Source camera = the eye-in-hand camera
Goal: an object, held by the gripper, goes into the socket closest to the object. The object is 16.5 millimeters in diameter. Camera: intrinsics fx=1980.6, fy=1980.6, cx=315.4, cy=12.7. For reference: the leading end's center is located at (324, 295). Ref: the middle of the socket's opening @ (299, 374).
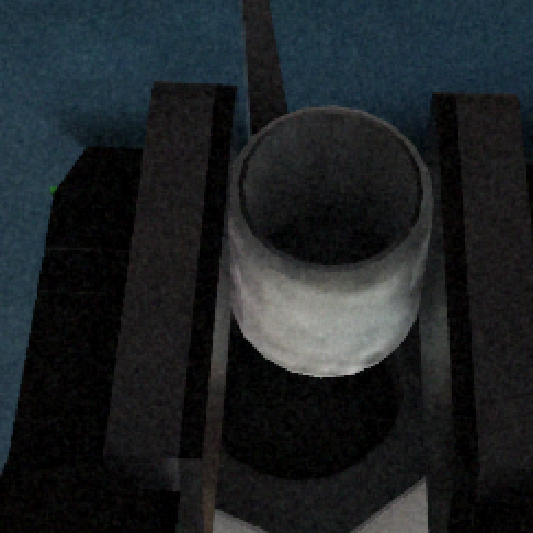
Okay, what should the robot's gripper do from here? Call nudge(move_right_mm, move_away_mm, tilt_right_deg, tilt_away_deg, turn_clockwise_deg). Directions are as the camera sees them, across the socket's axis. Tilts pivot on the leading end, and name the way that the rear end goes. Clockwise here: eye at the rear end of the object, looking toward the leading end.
nudge(-1.9, -4.7, 0, -5, 0)
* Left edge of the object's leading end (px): (229, 291)
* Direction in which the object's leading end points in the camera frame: [-0.02, 0.56, 0.83]
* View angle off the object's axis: 26°
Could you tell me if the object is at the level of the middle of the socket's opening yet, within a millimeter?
No
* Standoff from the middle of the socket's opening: 8 mm
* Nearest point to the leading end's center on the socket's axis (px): (300, 346)
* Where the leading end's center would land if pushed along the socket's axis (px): (322, 325)
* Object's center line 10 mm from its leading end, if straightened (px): (327, 252)
